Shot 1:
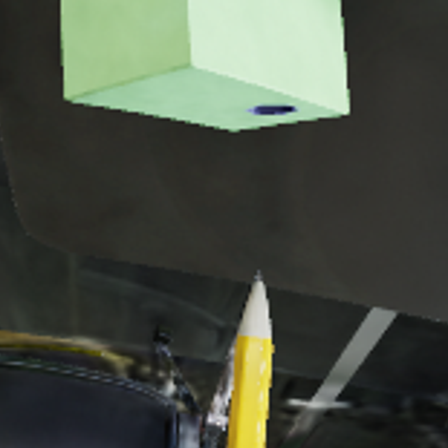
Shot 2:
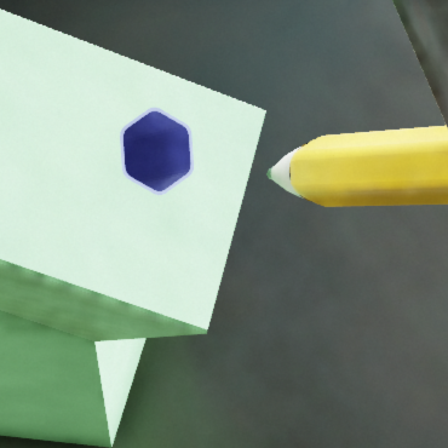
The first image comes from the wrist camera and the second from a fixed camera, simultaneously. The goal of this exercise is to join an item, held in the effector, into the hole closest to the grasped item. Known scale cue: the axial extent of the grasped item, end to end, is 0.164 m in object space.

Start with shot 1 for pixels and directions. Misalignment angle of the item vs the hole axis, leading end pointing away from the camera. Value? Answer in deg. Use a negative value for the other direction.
0
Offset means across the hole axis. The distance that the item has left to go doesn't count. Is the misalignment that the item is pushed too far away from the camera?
Yes
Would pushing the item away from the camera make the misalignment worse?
Yes
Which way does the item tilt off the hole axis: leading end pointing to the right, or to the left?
Right
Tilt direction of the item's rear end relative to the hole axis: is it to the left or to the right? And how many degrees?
6 deg left
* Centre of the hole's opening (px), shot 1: (272, 109)
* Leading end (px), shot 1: (259, 269)
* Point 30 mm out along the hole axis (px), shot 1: (279, 260)
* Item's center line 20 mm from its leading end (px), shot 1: (252, 367)
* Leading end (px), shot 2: (269, 174)
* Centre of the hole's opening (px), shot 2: (157, 151)
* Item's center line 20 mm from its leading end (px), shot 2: (342, 170)
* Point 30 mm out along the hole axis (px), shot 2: (267, 126)
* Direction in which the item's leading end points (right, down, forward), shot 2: [-0.35, -0.06, 0.94]
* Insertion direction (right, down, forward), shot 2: [-0.41, 0.01, 0.91]
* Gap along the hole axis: 31.7 mm
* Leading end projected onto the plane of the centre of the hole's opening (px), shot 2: (152, 195)
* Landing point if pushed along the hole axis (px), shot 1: (252, 114)
